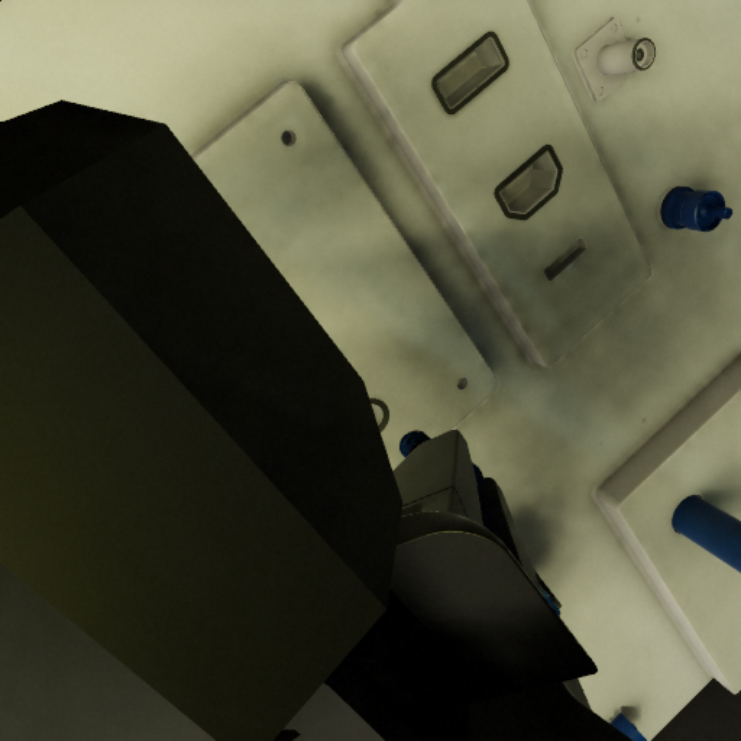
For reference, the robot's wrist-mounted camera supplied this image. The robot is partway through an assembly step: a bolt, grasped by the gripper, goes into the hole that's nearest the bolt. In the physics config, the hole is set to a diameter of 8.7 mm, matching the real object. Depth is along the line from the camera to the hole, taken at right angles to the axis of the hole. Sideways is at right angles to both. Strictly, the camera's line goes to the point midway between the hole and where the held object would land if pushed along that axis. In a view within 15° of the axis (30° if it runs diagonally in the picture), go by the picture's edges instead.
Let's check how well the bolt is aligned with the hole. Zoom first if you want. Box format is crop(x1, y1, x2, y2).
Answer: crop(290, 320, 440, 470)
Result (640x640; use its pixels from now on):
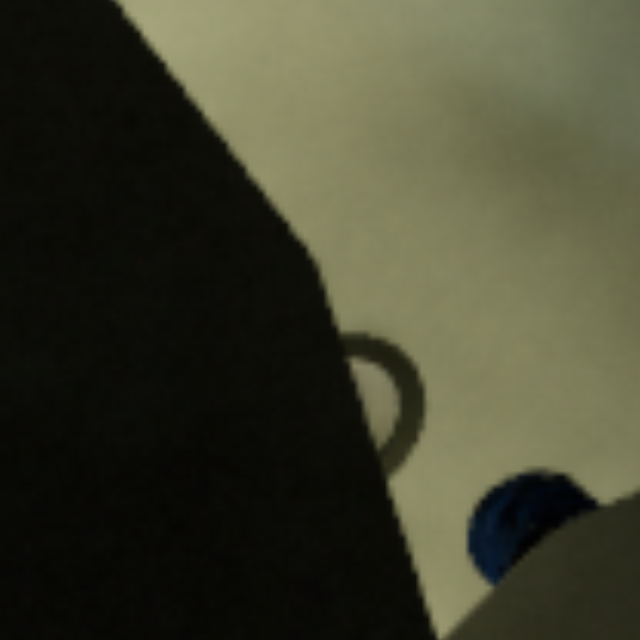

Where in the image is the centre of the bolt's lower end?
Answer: [527, 528]

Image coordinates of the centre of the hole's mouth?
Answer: [343, 418]

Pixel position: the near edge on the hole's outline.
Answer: [303, 381]

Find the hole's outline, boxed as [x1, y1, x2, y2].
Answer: [285, 359, 401, 476]

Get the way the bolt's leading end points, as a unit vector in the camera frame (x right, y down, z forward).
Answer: [-0.30, -0.24, 0.92]

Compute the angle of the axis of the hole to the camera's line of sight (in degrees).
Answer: 31.4°

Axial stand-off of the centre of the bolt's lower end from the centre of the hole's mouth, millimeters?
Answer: 28.5 mm

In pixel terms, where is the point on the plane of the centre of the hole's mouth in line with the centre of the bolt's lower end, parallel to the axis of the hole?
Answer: [352, 367]

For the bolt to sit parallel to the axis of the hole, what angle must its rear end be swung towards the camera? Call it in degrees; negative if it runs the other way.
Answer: -6.2

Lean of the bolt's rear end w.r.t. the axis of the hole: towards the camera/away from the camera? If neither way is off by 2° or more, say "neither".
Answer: Towards

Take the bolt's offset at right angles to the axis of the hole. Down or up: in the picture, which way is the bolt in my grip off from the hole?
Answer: up
